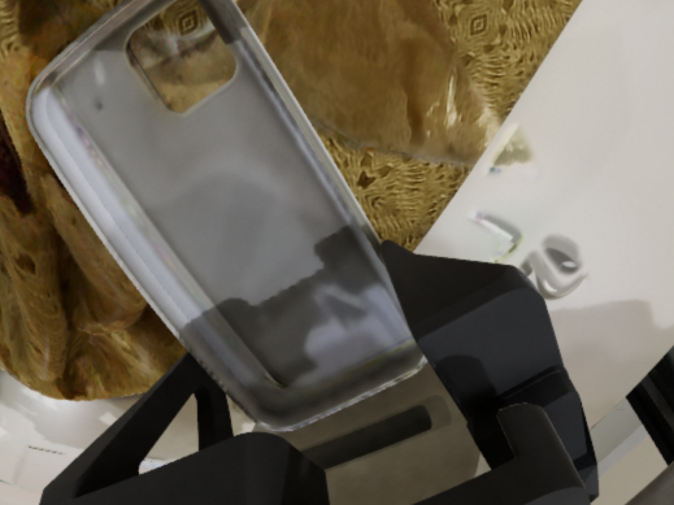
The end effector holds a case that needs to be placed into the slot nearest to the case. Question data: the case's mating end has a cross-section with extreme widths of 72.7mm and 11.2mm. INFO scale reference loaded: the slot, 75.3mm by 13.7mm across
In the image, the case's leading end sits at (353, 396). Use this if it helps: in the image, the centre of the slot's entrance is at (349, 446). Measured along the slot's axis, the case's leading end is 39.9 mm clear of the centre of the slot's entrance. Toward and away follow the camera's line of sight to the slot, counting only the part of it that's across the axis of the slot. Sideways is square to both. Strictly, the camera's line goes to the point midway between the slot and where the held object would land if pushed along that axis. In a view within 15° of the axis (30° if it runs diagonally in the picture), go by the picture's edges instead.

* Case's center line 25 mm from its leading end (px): (316, 348)
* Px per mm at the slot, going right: 2.3

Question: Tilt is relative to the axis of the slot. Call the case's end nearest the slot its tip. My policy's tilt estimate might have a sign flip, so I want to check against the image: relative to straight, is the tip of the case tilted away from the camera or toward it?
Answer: The tip is tilted toward the camera.
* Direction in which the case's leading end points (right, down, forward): [0.50, 0.79, 0.36]
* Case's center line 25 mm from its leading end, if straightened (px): (322, 358)
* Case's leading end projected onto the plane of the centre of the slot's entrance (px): (391, 442)

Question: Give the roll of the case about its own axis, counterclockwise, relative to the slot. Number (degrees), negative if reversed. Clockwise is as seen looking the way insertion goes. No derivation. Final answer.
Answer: 0

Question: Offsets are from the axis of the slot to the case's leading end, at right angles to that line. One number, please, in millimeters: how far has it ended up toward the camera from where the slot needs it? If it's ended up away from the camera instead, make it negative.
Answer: +12.9 mm
